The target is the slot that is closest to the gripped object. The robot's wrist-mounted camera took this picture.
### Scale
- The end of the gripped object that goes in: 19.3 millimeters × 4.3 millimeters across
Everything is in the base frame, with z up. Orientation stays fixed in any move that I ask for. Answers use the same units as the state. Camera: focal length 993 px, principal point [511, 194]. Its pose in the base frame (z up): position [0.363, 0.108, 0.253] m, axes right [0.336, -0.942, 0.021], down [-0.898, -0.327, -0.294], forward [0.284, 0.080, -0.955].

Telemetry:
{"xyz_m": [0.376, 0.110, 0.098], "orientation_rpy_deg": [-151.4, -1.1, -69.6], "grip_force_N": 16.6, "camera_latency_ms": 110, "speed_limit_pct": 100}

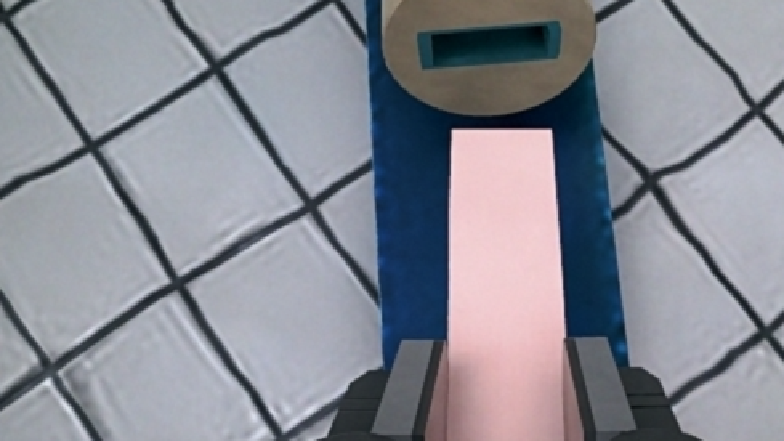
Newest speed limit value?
100%
